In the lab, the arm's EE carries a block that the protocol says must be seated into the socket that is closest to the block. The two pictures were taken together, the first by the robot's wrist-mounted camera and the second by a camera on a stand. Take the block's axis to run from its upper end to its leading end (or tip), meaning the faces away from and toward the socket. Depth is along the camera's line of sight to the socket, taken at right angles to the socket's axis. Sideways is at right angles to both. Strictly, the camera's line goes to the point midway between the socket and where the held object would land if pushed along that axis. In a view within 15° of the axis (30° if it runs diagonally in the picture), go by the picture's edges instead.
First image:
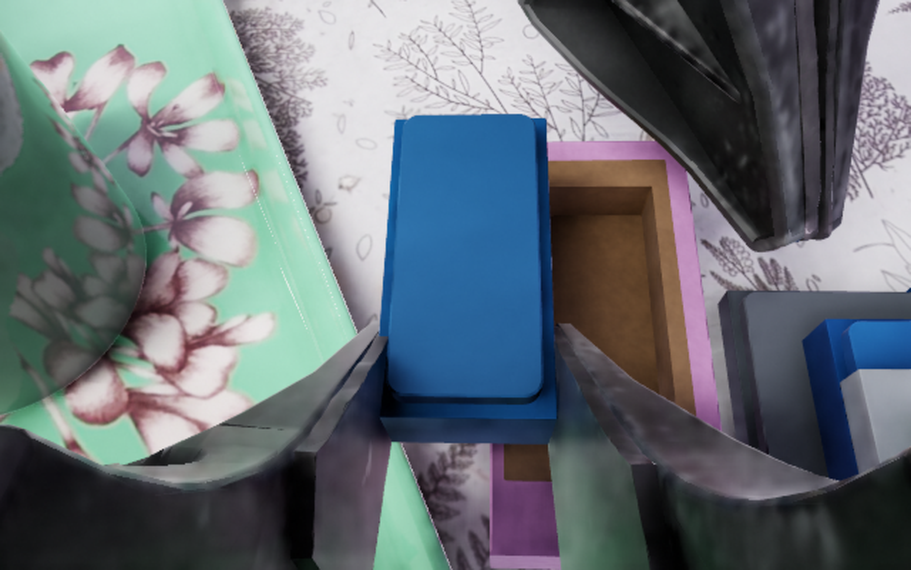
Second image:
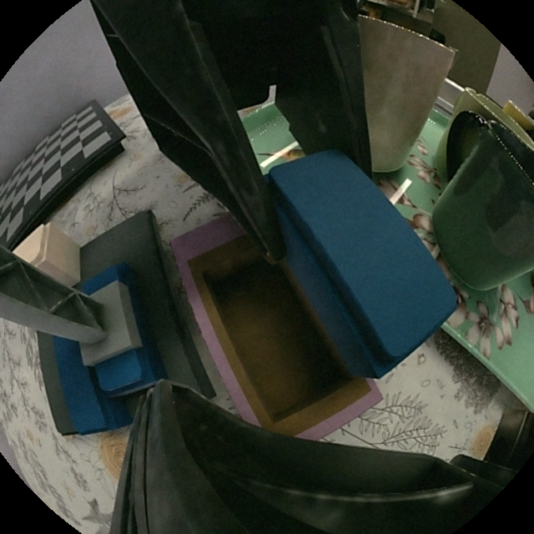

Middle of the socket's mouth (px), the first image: (592, 304)
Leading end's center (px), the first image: (470, 295)
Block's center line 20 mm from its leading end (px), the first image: (467, 251)
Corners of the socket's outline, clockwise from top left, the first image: (518, 187), (652, 186), (680, 445), (523, 443)
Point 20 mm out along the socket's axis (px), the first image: (604, 266)
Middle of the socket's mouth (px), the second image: (273, 326)
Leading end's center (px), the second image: (341, 266)
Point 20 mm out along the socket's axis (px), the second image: (273, 316)
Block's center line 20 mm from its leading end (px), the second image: (361, 235)
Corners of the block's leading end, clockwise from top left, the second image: (258, 215), (327, 188), (421, 322), (351, 376)
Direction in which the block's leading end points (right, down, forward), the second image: [0.03, 0.40, 0.92]
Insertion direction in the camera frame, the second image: [0.03, 0.40, 0.92]
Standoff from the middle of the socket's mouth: 16 mm
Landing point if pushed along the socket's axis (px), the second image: (330, 282)
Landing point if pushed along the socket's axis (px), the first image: (472, 322)
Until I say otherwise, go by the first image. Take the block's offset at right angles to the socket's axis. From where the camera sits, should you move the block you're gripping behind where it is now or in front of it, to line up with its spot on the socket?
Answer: Behind
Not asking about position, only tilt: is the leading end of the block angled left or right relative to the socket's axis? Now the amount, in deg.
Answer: 0 deg
